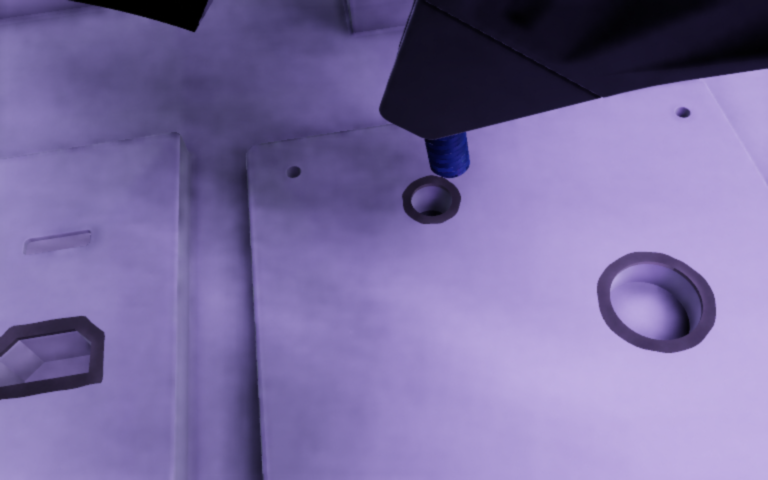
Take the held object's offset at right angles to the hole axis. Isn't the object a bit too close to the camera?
No
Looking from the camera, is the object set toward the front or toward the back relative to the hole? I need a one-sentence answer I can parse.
It is set toward the back.
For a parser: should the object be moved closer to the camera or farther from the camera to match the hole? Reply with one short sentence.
It should be moved closer to the camera.
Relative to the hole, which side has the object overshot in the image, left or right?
Right
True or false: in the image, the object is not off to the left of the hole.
True
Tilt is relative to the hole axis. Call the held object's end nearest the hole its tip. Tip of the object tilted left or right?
Right
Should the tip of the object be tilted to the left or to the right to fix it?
The tip should be tilted to the left.
